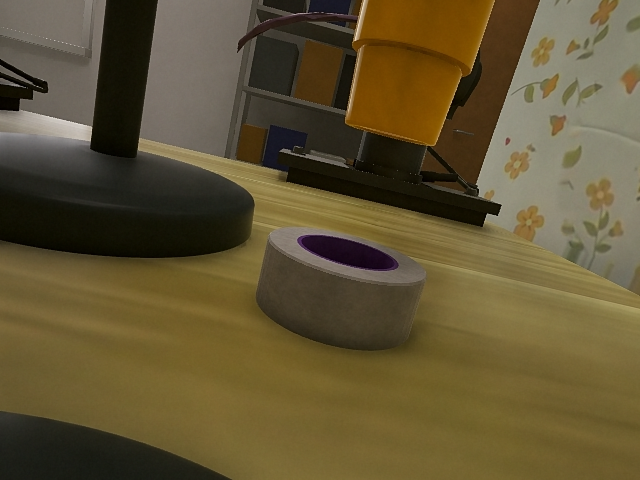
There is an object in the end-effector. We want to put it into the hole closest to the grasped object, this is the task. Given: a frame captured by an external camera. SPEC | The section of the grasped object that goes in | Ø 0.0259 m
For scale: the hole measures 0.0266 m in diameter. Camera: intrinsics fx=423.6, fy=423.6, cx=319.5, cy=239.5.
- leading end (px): [389, 135]
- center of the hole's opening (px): [347, 251]
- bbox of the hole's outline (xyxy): [301, 235, 394, 269]
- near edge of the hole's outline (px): [343, 263]
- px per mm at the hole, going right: 3.6
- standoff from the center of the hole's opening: 32.9 mm
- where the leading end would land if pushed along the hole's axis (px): [357, 253]
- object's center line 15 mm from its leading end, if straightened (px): [404, 75]
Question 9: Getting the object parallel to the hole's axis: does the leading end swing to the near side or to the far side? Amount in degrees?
1 degree to the far side
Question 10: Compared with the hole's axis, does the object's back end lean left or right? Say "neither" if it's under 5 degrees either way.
neither
